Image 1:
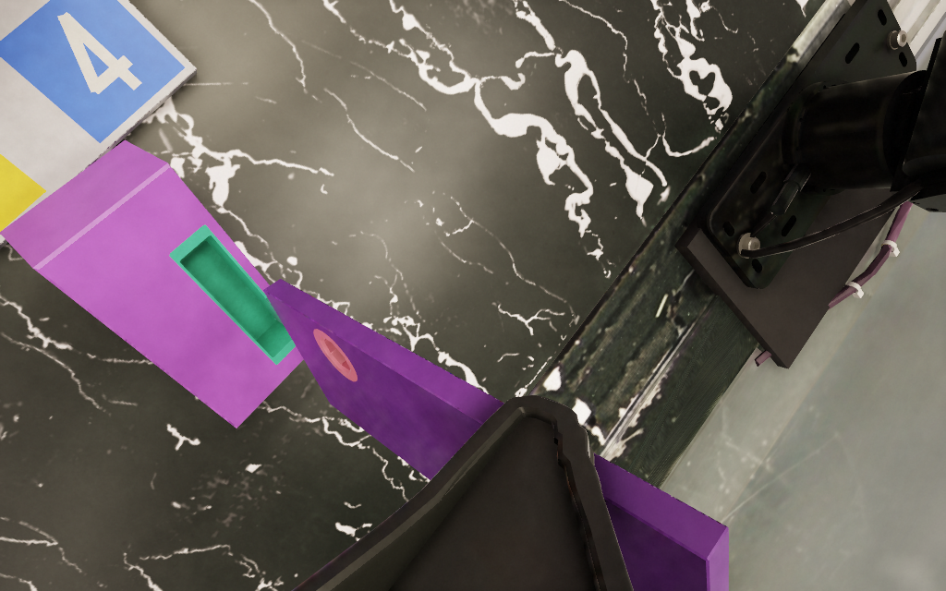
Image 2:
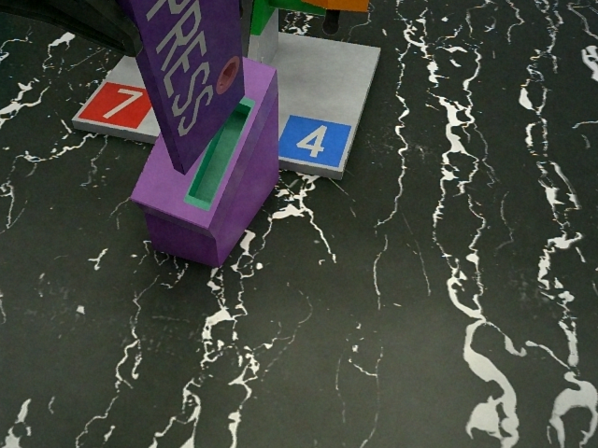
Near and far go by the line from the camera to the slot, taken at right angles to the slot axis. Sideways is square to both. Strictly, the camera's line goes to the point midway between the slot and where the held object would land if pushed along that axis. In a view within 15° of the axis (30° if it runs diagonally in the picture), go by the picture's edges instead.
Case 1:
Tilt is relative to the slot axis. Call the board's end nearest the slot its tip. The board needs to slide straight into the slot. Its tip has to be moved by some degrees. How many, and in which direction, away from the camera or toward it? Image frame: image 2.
6 degrees, away from the camera.
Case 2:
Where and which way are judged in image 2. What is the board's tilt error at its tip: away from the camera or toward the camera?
The tip is off by 6° toward the camera.
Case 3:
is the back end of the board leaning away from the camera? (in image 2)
yes
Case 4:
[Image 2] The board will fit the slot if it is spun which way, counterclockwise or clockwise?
counterclockwise
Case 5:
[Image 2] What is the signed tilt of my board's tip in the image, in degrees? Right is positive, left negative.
-5°
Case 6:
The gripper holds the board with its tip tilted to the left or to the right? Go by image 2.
The tip is tilted to the left.
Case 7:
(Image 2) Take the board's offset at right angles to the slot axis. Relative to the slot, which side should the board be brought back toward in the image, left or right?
Right
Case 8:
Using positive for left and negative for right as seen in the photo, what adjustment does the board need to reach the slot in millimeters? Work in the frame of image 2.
-0.8 mm
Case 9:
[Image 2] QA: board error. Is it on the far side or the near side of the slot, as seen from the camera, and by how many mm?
Near side, 1.6 mm
